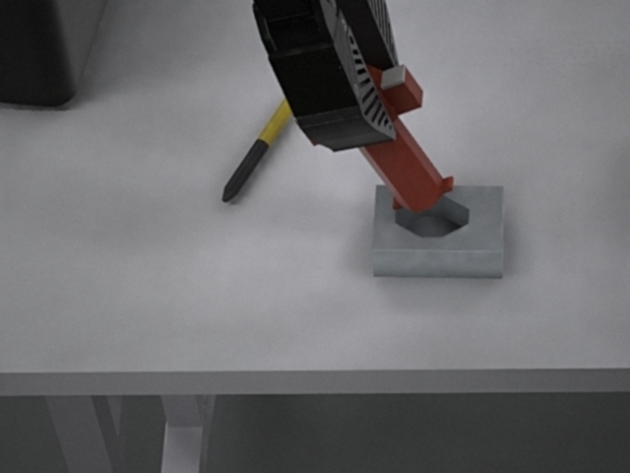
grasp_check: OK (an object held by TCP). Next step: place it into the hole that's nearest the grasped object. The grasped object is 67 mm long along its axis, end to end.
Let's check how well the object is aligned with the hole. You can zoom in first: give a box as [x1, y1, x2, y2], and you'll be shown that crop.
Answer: [350, 100, 490, 240]
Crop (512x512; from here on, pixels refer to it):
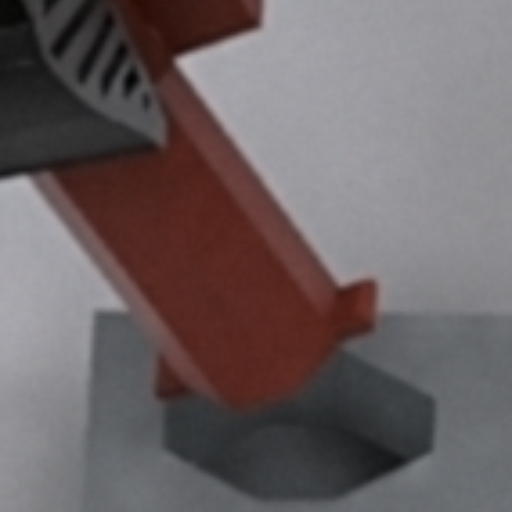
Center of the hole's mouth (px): (298, 423)
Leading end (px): (274, 351)
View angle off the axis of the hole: 38°
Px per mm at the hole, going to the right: 8.5
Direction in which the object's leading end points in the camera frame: [0.51, 0.63, 0.59]
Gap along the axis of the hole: 10.9 mm
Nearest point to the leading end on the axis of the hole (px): (295, 367)
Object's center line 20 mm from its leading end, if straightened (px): (268, 244)
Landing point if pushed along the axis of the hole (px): (277, 407)

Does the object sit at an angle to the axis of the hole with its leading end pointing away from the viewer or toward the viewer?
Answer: Toward

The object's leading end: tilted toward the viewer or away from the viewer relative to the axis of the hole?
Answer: Toward

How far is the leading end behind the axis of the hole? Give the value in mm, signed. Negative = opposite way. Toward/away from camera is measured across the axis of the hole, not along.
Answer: 2.6

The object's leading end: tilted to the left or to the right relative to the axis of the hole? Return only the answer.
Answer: Right

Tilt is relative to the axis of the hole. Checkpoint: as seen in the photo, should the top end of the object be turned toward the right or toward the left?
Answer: right
